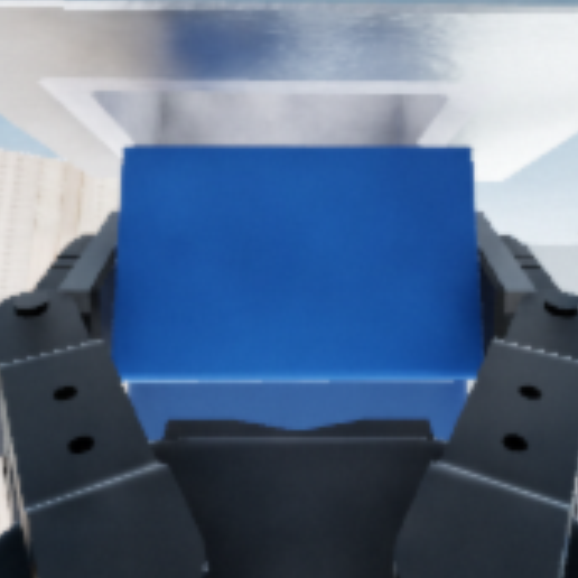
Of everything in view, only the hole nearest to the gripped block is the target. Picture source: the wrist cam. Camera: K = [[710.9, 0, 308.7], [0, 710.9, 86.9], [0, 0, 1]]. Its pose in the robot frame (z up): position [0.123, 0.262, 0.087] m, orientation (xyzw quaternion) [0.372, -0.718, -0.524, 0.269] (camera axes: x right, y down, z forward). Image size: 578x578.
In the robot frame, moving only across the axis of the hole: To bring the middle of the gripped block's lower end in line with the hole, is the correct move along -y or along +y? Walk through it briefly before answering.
Move right ≈ -5.1 mm, along [-0.61, -0.80, 0.00]
Move farther from the camera ≈ -3.7 mm, along [-0.80, 0.61, 0.00]
y: -5.1 × -0.8 + -3.7 × 0.61 = 1.8 mm
So: +y
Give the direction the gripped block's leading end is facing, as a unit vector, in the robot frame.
[0.08, -0.05, -1.00]
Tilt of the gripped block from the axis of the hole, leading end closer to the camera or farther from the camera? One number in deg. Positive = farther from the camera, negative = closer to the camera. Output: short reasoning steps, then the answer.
If it were straight, the gripped block would be seen about 78° from end-on
It's seen about 84° from end-on
Its back end leans 84 - 78 = 6° farther from the camera, so its leading end points closer to the camera
So: -6
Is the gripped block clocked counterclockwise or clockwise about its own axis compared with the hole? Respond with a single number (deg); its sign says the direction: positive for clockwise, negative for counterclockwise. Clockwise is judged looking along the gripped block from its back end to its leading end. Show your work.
Across its leading end, its midline runs from (154, 165) to (439, 165)
Matched to the hole, that would run from (154, 165) to (439, 165)
So it's rolled about 0°
So: 0
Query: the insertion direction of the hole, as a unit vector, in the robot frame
[0.00, 0.00, -1.00]
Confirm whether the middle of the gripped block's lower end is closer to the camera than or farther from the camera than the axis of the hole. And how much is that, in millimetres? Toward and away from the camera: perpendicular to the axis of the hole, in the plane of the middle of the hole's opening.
Unclear from this view: somewhere between 1.0 mm closer and 12.0 mm farther. I'd look again from closer, or from another side.
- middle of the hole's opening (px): (274, 136)
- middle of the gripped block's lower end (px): (297, 165)
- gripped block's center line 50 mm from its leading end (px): (297, 408)
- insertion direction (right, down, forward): [0.00, -0.95, 0.31]
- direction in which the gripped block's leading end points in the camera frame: [0.00, -0.98, 0.22]
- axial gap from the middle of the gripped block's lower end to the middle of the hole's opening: 5.5 mm
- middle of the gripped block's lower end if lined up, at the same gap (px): (274, 161)
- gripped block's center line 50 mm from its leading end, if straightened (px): (295, 412)
